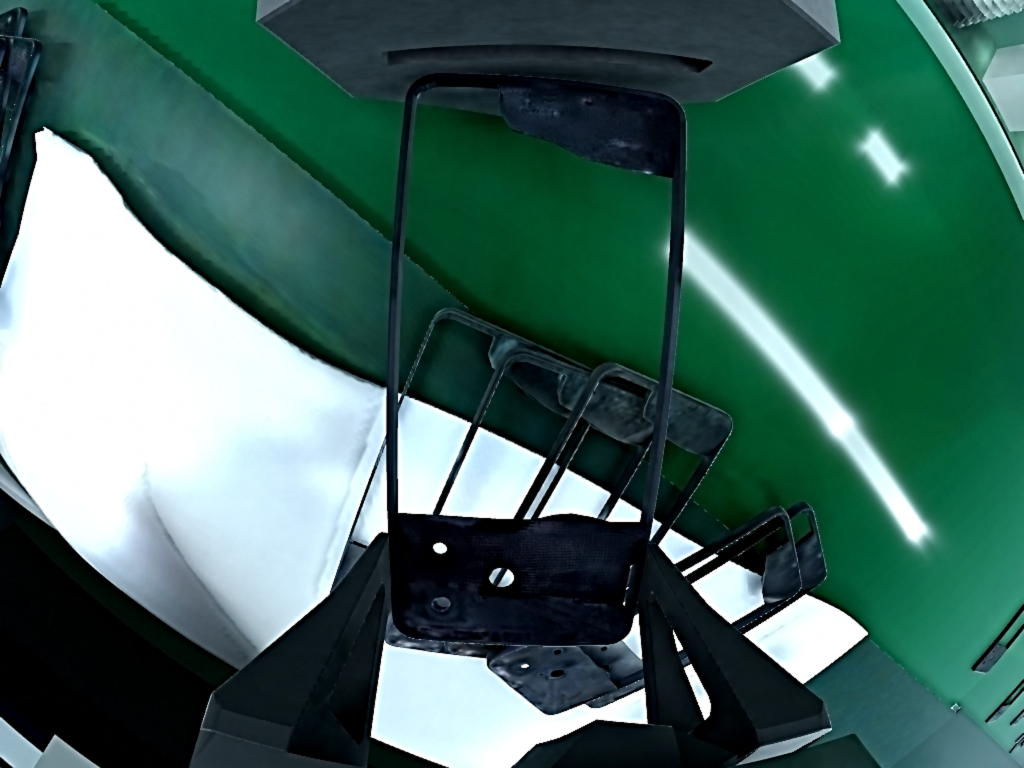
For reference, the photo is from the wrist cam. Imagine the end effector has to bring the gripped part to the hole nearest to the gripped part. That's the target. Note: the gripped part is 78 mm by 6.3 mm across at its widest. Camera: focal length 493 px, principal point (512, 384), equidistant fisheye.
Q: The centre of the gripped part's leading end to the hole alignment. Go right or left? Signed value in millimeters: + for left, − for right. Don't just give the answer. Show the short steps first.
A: Leading end at (549, 81), hole at (549, 52)
Gap along the axis ≈ 3.1 mm
Pushed straight in, it lands at (549, 71)
Its miss has a component of 0.6 px left
Scale that way ≈ 3.82 px/mm
Offset = 0.6 / 3.82 = 0.2 mm
Answer: -0.2
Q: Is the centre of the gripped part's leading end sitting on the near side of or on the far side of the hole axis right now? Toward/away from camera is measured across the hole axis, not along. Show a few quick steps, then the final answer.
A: Leading end at (549, 81), hole at (549, 52)
Gap along the axis ≈ 3.1 mm
Pushed straight in, it lands at (549, 71)
Its miss has a component of 18.6 px to the far side
Scale that way ≈ 1.16 px/mm
Offset = 18.6 / 1.16 = 16.0 mm
Answer: far side
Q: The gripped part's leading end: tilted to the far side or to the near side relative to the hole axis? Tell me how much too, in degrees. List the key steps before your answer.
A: If it were straight, the gripped part would be seen about 73° from end-on
It's seen about 64° from end-on
Its rear end leans 73 - 64 = 9° to the near side, so its leading end points to the far side
Answer: far side, 9°
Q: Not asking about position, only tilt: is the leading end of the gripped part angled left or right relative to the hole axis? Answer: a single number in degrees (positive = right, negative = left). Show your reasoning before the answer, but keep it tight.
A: Leading end at (549, 81)
50 mm back along its center line: (539, 253)
If it were straight, that would be at (551, 254)
The difference has a component of 11.4 px left
At about 3.68 px/mm, that's 11.4 / 3.68 = 3.1 mm
Its rear end leans asin(3.1 / 50) = 4° that way, so its leading end points right
Answer: 4
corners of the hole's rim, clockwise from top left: (377, 52), (715, 61), (699, 72), (387, 65)
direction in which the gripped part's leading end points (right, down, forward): [0.06, -0.98, -0.17]
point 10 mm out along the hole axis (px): (550, 88)
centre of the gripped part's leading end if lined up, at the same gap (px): (550, 63)
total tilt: 10°
